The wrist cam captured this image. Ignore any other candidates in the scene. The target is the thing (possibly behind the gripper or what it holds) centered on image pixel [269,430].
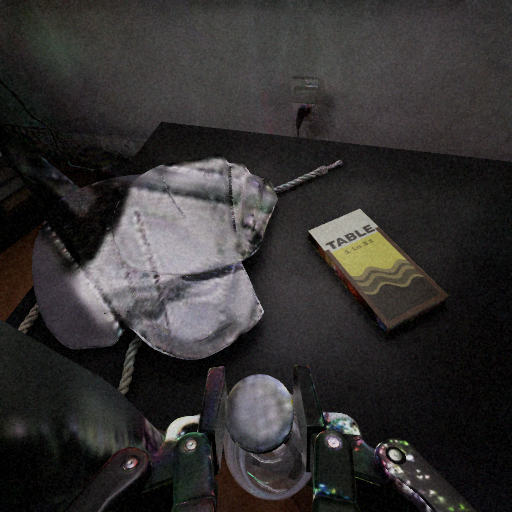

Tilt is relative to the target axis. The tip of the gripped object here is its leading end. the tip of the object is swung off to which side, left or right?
left
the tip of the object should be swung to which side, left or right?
right
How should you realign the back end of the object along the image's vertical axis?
Tilt it up
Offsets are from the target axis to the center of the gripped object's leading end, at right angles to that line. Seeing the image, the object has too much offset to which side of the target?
The left
